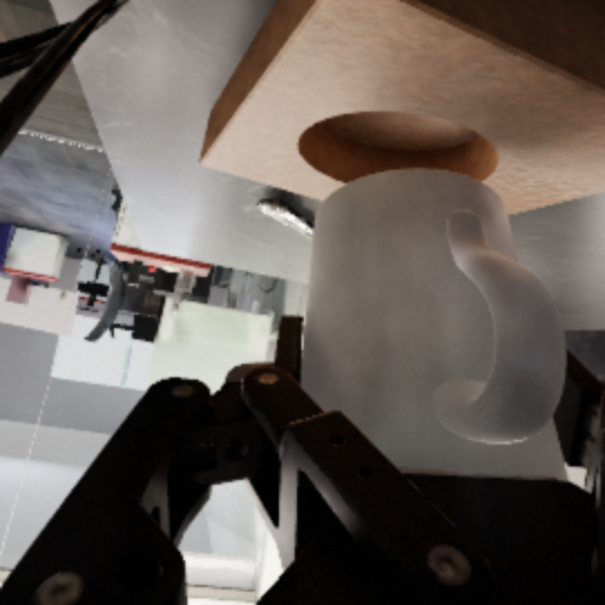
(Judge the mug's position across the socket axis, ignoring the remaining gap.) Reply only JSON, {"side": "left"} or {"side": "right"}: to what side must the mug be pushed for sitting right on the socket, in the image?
{"side": "left"}
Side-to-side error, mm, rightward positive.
7.0 mm
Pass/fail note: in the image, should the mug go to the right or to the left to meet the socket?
To the left
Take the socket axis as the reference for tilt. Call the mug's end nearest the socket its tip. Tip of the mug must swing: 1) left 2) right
2
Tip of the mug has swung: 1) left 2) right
1
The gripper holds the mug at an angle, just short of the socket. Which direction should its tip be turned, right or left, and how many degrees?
Right, 8.0 degrees
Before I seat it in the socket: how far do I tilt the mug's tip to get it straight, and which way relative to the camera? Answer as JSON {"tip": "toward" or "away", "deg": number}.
{"tip": "toward", "deg": 13.6}
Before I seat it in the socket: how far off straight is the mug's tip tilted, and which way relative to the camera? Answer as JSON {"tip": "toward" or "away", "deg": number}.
{"tip": "away", "deg": 13.6}
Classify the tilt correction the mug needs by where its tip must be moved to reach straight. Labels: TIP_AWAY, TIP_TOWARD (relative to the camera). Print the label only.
TIP_TOWARD
